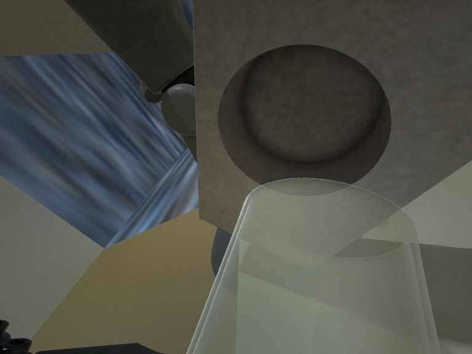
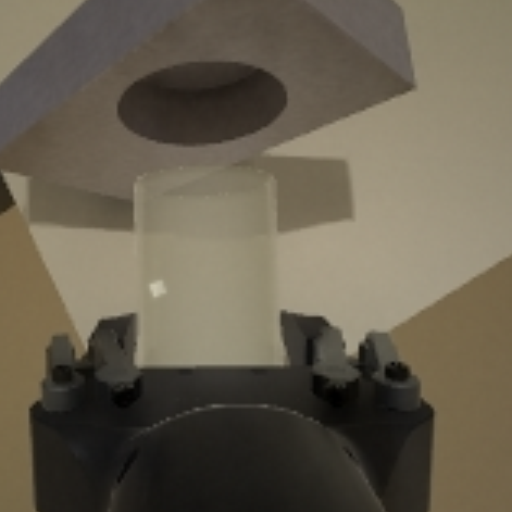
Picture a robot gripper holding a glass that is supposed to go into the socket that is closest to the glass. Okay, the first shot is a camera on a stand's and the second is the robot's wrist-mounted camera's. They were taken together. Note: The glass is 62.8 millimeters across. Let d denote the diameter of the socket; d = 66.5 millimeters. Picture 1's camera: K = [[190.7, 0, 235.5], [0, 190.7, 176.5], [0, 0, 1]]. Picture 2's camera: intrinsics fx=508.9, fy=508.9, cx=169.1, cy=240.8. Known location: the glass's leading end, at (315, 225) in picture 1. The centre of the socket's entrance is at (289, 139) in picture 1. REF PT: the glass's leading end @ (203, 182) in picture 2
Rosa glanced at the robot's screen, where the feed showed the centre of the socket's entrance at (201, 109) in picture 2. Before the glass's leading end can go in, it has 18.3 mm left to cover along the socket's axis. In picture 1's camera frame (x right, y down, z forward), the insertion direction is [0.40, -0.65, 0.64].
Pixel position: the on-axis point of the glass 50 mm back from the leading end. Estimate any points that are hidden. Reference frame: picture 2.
(206, 294)

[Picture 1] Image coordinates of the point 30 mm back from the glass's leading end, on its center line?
(305, 305)

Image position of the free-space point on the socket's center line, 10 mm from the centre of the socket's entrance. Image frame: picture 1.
(283, 153)

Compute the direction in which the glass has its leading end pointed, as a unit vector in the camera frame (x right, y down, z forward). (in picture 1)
[0.34, -0.75, 0.57]

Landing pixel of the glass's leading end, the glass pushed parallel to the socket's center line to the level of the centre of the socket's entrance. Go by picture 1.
(320, 194)

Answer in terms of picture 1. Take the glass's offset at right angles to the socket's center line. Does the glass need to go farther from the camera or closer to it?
Closer to the camera, by 27.5 mm.

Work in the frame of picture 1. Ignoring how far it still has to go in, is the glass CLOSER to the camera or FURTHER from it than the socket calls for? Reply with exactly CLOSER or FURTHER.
FURTHER

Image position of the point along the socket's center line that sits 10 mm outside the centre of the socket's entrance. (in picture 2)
(203, 133)

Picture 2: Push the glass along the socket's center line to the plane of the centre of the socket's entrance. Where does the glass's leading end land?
(201, 145)

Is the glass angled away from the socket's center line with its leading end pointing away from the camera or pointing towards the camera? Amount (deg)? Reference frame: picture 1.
Towards, 7.2 degrees

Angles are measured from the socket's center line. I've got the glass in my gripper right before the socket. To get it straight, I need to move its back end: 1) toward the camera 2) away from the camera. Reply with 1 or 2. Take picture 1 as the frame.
1
